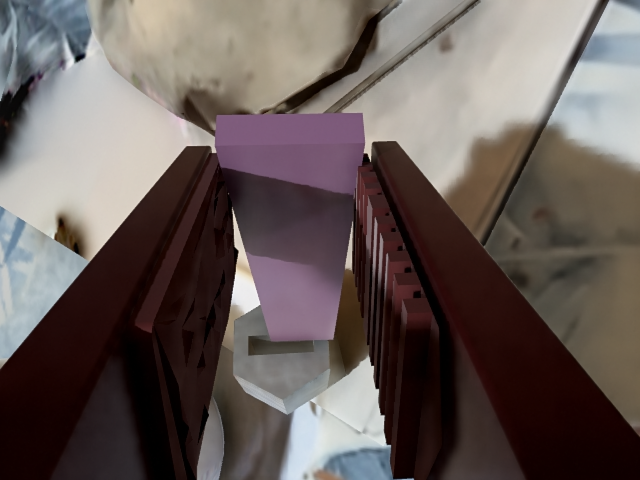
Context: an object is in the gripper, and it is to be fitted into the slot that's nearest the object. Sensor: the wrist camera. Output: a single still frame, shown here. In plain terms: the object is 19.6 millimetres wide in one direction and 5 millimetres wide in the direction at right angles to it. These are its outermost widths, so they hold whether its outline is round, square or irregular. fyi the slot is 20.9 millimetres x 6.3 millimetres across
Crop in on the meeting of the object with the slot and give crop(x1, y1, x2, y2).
crop(200, 220, 390, 410)
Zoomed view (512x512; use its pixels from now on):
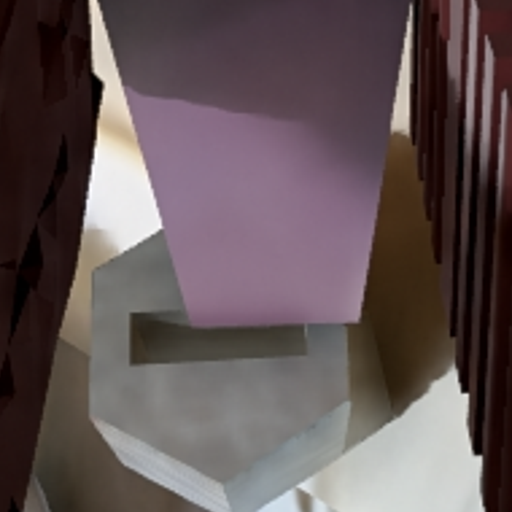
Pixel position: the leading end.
(275, 303)
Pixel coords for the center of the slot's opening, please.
(218, 334)
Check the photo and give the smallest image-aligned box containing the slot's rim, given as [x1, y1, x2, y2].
[130, 303, 308, 365]
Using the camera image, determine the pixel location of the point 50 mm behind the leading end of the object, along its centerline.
(265, 146)
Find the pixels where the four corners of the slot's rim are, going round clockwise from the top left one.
(130, 312), (305, 303), (308, 355), (130, 365)
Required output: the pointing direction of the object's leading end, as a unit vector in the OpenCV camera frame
[-0.02, 0.43, 0.90]
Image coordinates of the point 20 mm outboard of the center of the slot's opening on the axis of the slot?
(208, 286)
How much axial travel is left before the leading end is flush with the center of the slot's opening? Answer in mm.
Can't tell exactly when looking along the axis: about 0 to 9 mm. A side view would settle it.
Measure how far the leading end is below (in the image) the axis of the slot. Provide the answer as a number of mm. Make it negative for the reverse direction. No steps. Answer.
-3
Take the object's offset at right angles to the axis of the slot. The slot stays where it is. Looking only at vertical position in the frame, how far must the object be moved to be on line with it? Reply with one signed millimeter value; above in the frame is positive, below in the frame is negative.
-3 mm
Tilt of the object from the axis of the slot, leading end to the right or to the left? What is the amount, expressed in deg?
0°
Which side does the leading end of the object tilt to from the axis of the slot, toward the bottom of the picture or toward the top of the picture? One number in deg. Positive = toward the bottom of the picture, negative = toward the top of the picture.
0
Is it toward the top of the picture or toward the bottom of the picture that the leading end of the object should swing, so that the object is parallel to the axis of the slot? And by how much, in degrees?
0°
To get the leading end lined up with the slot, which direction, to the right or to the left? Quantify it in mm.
Left, 7 mm
